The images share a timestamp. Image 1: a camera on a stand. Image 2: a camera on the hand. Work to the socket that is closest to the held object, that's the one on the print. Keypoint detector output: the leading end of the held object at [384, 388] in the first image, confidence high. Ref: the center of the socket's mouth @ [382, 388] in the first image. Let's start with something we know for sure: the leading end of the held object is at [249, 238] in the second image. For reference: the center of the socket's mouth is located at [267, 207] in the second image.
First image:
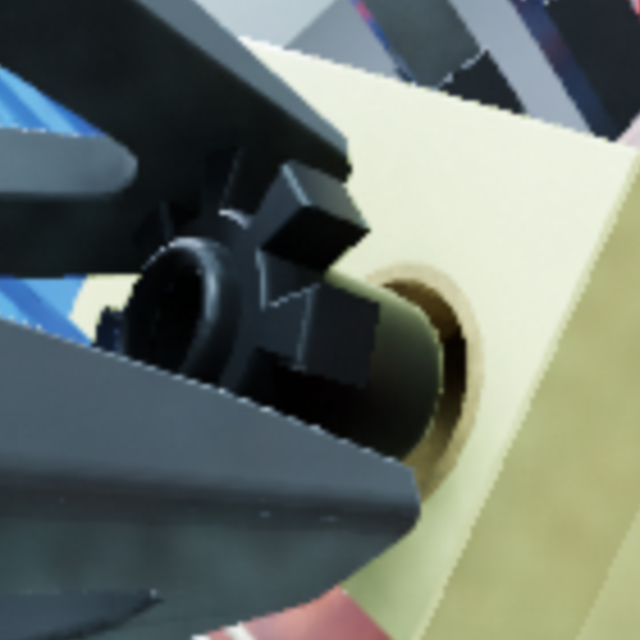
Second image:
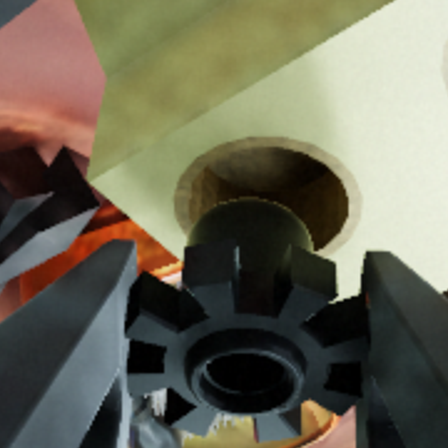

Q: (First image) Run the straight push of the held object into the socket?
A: No. Move the held object 3 mm to the far side. Then slide it straight in.
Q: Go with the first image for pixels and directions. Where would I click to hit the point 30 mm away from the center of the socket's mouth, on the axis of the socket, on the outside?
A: [33, 285]
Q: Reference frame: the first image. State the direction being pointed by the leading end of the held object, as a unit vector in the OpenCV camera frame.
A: [0.72, 0.28, 0.63]
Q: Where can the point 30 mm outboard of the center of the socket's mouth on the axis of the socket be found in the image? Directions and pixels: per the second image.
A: [262, 437]
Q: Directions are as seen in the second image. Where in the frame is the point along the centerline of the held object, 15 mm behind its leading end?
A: [246, 344]
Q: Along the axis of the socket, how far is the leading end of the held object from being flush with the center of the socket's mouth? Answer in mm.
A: 3 mm
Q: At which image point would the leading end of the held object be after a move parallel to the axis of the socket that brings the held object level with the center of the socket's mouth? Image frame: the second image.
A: [250, 222]
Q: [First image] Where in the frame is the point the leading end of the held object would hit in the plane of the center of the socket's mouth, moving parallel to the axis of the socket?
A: [407, 395]
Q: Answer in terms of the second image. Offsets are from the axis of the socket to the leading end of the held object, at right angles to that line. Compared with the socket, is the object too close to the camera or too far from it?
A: Too far
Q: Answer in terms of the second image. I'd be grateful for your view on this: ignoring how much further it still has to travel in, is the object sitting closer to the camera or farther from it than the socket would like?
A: farther
